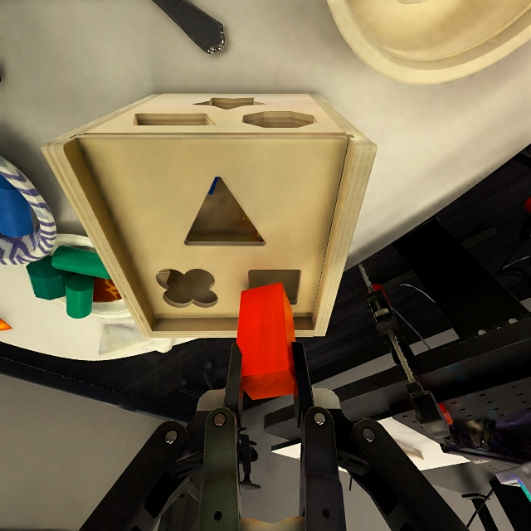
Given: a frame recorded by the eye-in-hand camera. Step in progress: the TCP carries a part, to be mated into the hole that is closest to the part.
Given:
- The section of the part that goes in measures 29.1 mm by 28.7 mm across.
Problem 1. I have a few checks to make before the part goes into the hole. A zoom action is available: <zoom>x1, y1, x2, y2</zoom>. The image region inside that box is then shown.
<zoom>150, 240, 330, 420</zoom>
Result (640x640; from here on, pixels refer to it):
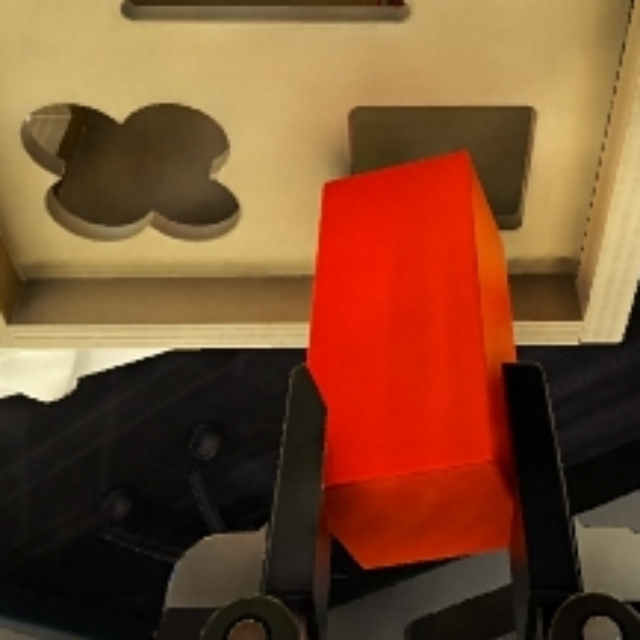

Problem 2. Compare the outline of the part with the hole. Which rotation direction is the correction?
Clockwise

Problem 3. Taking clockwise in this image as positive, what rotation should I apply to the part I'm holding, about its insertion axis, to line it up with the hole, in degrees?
+17.9°

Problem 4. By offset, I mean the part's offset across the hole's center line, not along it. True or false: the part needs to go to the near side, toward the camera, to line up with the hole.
True

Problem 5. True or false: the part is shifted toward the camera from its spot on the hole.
False
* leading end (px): (416, 212)
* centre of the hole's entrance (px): (440, 172)
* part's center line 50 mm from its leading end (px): (422, 455)
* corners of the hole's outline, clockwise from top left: (348, 106), (538, 106), (521, 230), (355, 230)
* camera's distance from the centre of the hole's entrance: 17.8 cm
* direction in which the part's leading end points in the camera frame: [-0.02, -0.65, 0.76]
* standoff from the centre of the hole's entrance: 4.3 mm
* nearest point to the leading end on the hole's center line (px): (441, 188)
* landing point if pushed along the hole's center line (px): (415, 196)
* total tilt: 0.5°
